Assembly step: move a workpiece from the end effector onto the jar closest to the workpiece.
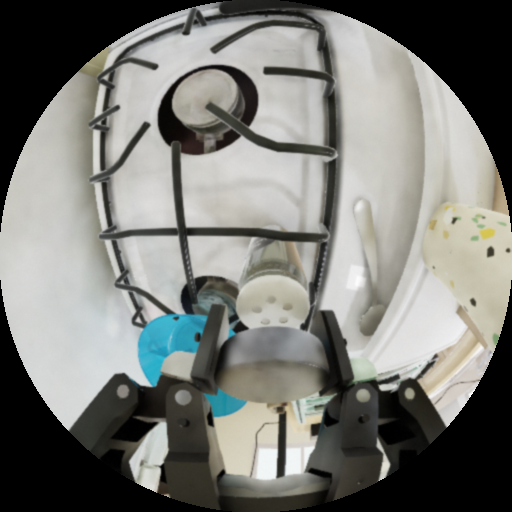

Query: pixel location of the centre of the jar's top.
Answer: (272, 312)
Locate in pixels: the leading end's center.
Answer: (271, 358)
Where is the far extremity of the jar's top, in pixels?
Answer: (272, 335)
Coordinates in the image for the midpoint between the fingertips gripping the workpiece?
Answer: (271, 317)
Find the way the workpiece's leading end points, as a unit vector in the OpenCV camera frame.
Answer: [0.05, -0.42, 0.90]
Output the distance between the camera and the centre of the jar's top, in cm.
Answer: 9.4 cm
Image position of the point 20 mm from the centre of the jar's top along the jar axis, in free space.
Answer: (272, 342)
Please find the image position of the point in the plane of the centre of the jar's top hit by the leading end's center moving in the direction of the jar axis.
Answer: (272, 315)
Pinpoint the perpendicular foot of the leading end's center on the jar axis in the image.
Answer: (272, 355)
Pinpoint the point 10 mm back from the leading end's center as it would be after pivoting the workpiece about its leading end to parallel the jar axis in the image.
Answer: (271, 379)
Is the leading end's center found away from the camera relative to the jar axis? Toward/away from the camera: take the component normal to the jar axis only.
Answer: yes
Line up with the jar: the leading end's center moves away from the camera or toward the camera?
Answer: toward
